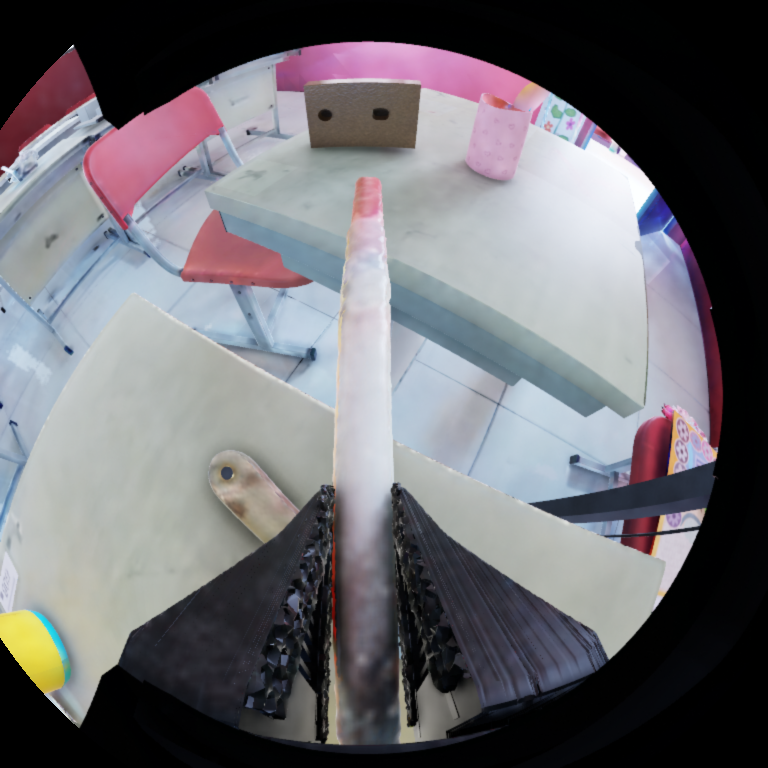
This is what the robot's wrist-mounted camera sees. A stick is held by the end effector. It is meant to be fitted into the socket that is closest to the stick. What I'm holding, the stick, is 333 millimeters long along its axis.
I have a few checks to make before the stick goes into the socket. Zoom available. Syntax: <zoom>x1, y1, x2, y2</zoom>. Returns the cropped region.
<zoom>290, 40, 500, 250</zoom>
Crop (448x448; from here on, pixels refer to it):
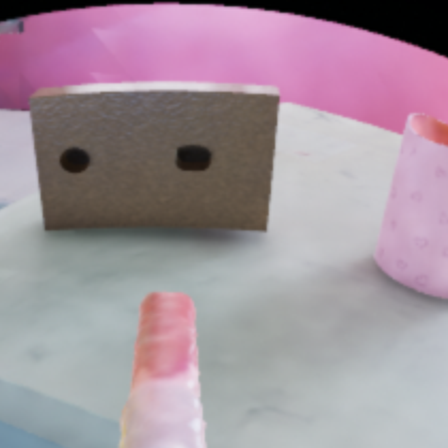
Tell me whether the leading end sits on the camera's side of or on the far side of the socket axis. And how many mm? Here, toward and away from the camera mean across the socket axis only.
Far side, 0.1 mm
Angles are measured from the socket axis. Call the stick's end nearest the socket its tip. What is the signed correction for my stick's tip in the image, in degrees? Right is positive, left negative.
2°
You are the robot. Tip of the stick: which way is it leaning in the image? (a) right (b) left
b
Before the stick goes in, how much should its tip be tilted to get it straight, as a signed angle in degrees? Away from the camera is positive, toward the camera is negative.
-7°
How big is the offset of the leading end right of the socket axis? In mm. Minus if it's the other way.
-0.2
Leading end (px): (167, 310)
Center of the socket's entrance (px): (192, 158)
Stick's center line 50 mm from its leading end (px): (164, 378)
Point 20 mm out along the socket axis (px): (190, 168)
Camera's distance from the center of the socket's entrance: 41.8 cm
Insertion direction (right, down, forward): [0.04, -0.91, 0.40]
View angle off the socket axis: 18°
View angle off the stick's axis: 24°
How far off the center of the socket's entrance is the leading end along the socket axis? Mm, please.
Unclear at this size: roughly 153 to 196 mm. A closer look would help.
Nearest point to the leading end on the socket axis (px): (167, 310)
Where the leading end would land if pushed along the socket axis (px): (192, 158)
